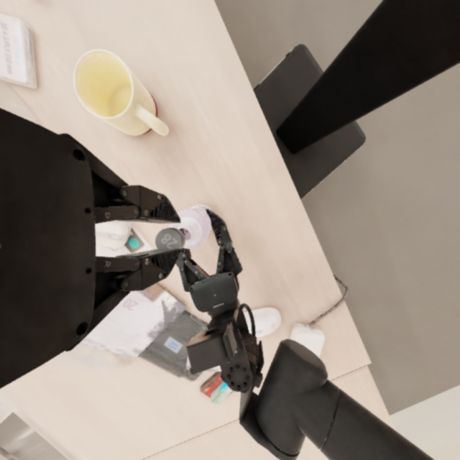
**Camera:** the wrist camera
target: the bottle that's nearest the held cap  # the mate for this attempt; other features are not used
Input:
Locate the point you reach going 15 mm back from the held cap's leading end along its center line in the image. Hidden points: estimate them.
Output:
(169,241)

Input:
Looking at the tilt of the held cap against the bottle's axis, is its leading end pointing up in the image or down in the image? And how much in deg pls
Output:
down, 14 degrees

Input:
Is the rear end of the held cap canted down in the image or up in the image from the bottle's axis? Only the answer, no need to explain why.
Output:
up

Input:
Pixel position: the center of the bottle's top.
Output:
(183,236)

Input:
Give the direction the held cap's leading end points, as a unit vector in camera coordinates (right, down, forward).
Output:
[-0.10, 0.02, 0.99]

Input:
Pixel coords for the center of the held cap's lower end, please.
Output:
(172,240)

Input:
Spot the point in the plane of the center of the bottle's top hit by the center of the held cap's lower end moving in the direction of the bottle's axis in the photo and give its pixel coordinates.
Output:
(178,235)

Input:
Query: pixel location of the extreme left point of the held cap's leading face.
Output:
(159,240)
